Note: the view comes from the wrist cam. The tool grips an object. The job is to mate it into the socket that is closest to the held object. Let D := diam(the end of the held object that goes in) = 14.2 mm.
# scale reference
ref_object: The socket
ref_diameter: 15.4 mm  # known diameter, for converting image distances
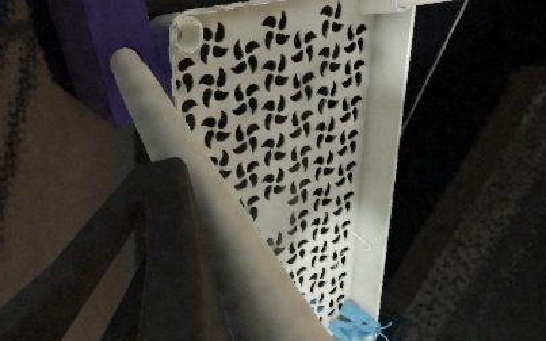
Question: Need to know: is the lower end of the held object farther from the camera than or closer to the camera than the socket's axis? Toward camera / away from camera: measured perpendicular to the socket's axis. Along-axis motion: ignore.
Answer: closer
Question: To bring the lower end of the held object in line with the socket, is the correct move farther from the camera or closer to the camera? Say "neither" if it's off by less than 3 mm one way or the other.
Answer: farther
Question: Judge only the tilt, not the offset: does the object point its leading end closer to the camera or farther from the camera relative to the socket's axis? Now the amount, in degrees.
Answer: farther, 8°
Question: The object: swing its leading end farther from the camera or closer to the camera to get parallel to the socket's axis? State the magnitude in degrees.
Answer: closer, 8°
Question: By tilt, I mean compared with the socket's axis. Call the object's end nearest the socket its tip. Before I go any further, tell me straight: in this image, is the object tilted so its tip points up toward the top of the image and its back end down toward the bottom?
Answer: Yes
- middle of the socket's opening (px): [127, 63]
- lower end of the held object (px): [124, 61]
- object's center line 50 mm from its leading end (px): [154, 116]
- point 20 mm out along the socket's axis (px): [147, 71]
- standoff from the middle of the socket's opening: 12.2 mm
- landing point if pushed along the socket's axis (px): [112, 56]
